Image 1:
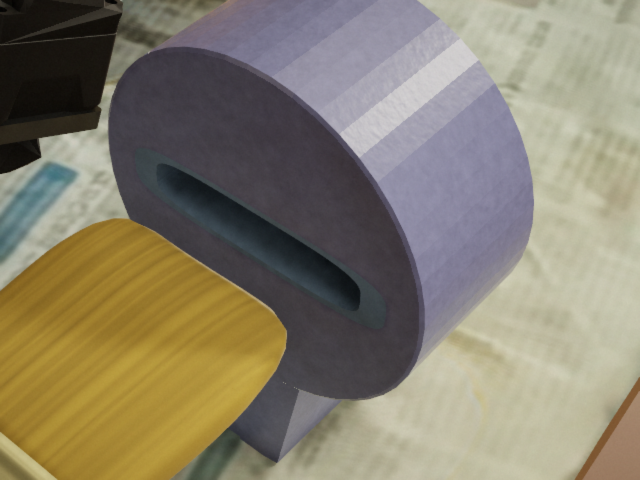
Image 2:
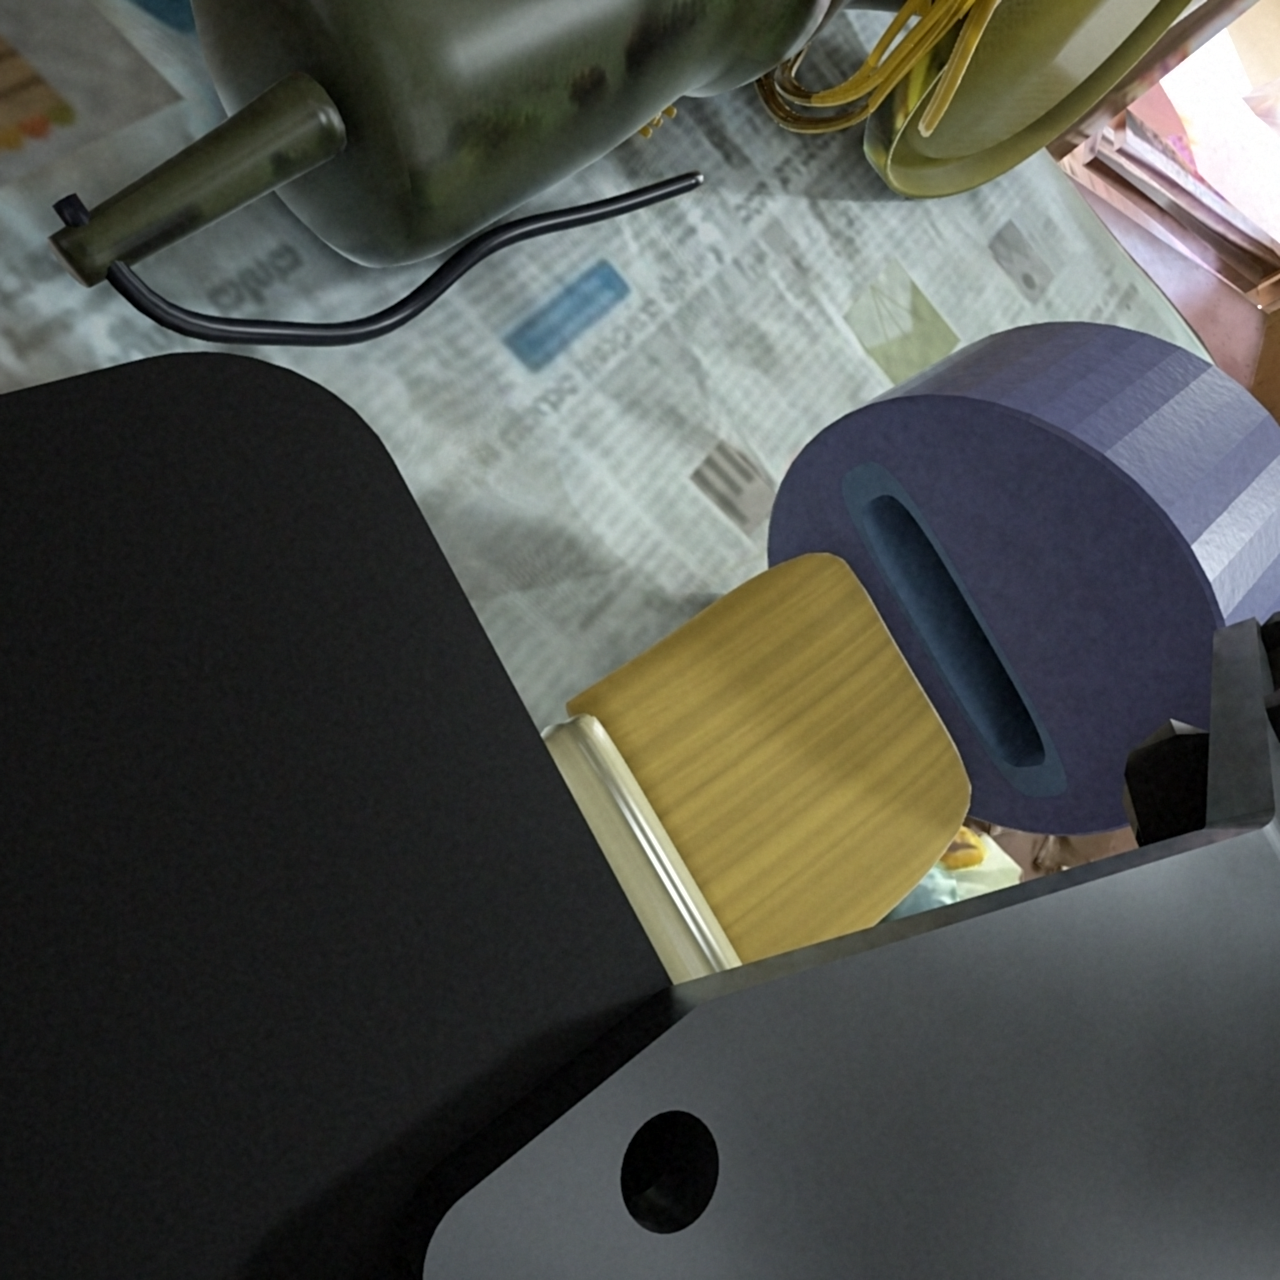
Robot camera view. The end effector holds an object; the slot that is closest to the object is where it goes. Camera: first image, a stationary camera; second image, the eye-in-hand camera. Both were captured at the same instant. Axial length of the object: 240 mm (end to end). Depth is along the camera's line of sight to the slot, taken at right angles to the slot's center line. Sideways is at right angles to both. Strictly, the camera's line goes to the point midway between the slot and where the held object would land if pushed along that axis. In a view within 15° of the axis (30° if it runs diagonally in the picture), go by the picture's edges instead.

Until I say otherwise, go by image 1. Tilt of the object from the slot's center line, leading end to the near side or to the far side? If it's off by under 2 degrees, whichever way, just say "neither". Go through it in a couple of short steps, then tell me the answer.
Leading end at (211, 269)
50 mm back along its center line: (39, 414)
If it were straight, that would be at (42, 407)
The difference has a component of 7.7 px to the far side
At about 1.85 px/mm, that's 7.7 / 1.85 = 4.2 mm
Its rear end leans asin(4.2 / 50) = 5° that way, so its leading end points to the near side
So: Near side
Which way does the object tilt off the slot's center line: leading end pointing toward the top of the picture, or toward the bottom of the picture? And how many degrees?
Up, 1 degree
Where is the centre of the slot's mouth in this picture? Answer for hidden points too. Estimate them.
(254, 235)
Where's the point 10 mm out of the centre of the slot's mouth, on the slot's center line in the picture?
(224, 259)
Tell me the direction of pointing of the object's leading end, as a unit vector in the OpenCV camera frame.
[0.65, -0.57, 0.50]
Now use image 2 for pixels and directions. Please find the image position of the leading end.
(909, 670)
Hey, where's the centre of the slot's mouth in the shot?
(952, 634)
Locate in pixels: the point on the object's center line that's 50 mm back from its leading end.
(709, 819)
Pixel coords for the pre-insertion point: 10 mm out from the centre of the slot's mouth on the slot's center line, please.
(923, 659)
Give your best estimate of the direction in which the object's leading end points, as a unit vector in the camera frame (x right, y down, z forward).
[0.77, -0.46, 0.43]
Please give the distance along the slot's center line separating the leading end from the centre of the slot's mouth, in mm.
14.3 mm
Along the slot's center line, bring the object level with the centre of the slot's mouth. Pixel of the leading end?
(951, 633)
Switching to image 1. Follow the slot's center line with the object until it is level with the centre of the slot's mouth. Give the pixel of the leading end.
(253, 235)
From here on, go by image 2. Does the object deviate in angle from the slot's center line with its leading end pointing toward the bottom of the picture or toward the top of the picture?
Down
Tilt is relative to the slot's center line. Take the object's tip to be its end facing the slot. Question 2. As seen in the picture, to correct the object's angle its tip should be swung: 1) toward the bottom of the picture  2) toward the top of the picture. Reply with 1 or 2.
2
